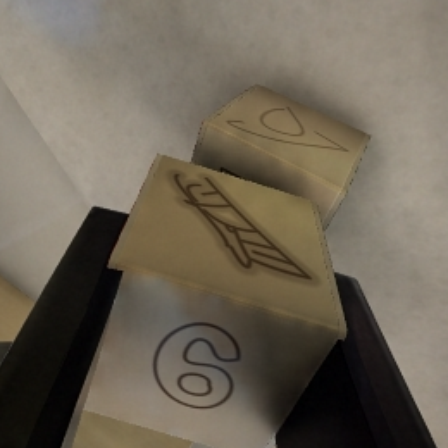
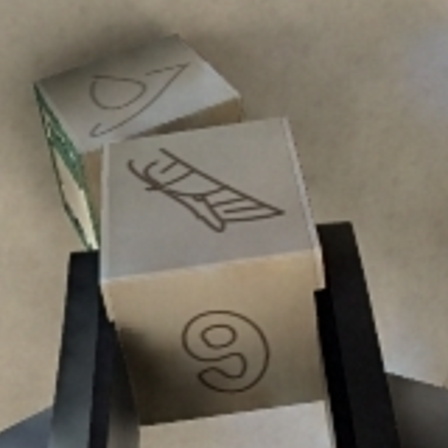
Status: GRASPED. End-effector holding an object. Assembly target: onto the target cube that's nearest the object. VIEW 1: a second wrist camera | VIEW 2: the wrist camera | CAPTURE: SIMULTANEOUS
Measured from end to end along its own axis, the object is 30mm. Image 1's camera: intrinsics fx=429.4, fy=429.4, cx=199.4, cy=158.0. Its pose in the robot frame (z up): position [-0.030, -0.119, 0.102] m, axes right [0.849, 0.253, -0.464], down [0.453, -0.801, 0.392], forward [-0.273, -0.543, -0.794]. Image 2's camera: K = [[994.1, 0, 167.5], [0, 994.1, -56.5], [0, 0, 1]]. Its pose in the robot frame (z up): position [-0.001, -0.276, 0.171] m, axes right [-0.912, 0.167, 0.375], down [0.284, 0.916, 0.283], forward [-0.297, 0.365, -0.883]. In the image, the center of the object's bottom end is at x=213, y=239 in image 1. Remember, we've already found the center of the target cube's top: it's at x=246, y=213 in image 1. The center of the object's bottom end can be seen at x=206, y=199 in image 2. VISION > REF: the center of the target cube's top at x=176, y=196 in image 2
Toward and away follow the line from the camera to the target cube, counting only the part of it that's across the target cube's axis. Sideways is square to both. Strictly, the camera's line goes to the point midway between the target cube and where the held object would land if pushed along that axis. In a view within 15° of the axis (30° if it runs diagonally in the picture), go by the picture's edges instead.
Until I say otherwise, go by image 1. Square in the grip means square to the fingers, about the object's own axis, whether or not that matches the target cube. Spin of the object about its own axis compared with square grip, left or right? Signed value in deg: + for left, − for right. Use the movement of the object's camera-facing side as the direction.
+1

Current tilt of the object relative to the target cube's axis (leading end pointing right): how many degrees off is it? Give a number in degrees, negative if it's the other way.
-19

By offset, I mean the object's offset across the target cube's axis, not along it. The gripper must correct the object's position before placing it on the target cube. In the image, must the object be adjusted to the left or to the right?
To the right

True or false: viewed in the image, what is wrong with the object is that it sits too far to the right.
False

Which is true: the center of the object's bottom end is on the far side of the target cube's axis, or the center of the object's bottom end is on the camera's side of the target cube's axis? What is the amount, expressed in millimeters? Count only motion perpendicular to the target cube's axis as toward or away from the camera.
Far side, 4 mm
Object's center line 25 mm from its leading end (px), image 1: x=198, y=346
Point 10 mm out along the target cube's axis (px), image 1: x=225, y=240
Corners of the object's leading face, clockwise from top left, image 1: x=158, y=151, x=316, y=200, x=259, y=312, x=125, y=272
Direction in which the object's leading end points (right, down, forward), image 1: [0.11, -0.45, 0.89]
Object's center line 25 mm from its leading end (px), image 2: x=220, y=318
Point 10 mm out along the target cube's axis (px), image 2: x=200, y=228
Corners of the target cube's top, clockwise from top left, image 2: x=78, y=154, x=241, y=93, x=264, y=234, x=112, y=298
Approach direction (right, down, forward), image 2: [-0.38, -0.28, 0.88]
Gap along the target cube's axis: 8 mm
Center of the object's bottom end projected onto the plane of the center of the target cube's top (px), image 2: x=188, y=175
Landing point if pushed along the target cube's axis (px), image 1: x=229, y=218

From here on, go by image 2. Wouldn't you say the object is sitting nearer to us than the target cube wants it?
Yes

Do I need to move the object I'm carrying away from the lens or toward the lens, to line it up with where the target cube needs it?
I need to move it away from the lens.
